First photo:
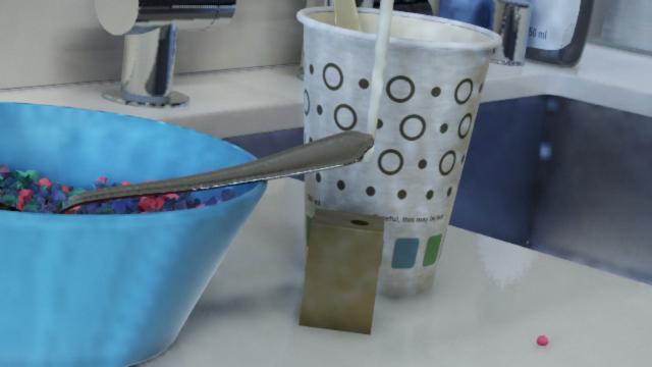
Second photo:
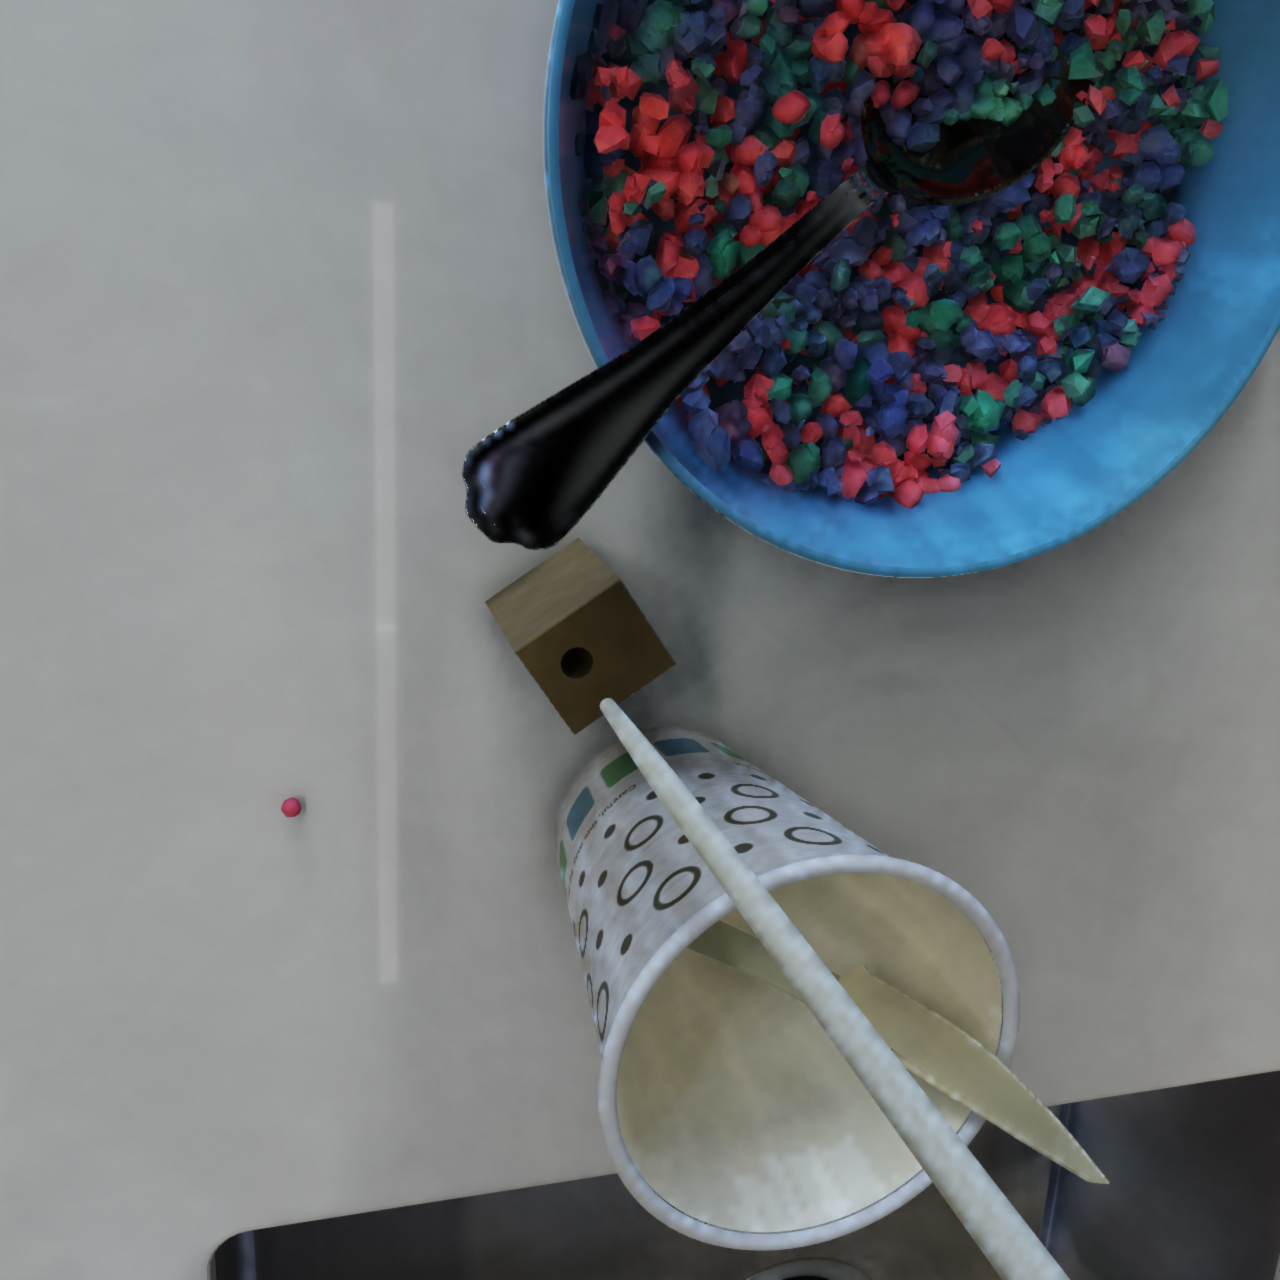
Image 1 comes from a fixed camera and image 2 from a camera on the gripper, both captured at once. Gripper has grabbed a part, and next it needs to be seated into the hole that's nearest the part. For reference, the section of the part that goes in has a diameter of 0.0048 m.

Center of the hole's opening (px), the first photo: (359, 222)
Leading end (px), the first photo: (367, 162)
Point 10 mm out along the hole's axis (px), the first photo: (362, 198)
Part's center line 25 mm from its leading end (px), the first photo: (375, 100)
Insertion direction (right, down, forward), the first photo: [-0.12, 0.97, 0.23]
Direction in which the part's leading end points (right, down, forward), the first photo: [-0.11, 0.97, 0.23]
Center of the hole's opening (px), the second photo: (576, 663)
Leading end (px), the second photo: (606, 704)
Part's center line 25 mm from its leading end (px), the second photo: (639, 749)
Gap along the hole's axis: 24.5 mm
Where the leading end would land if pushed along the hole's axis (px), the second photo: (580, 668)
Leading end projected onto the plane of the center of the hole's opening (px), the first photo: (359, 221)
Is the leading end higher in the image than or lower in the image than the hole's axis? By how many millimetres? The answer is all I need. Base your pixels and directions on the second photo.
1.3 mm lower
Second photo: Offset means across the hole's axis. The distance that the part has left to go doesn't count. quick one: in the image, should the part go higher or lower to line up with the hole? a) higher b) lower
a
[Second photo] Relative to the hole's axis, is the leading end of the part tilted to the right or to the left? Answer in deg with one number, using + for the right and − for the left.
0
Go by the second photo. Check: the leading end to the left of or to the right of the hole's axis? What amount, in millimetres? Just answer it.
0.8 mm right
